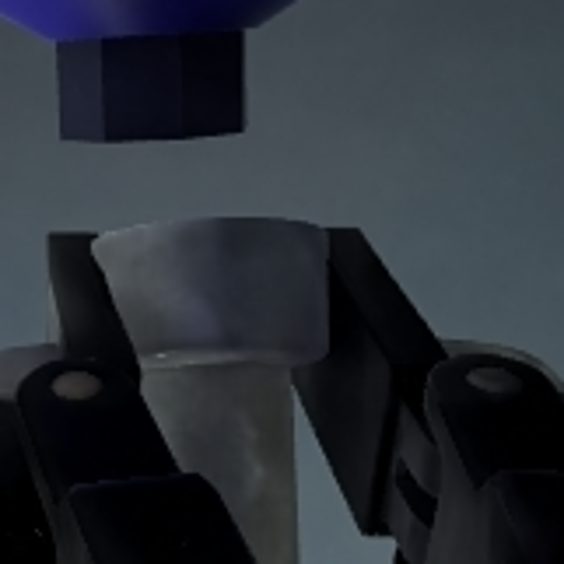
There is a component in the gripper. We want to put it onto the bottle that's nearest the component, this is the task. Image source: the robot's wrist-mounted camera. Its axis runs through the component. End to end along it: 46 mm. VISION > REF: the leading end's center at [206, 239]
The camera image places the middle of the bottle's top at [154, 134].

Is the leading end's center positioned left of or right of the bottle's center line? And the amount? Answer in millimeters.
Right, 5.9 mm
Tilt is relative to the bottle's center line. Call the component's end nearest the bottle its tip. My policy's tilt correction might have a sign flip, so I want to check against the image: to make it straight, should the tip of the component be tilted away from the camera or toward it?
The tip should be tilted toward the camera.
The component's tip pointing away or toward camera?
away
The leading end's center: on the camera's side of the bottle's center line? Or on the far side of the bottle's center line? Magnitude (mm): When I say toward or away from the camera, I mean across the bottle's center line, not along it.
Unclear from this view: somewhere between 14.0 mm to the camera's side and 9.0 mm to the far side. A closer look or another angle would help.
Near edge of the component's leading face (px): [207, 217]
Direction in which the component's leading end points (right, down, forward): [-0.02, -0.99, 0.12]
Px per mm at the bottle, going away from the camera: 0.6
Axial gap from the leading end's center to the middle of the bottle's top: 13.1 mm
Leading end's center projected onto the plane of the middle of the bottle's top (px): [204, 131]
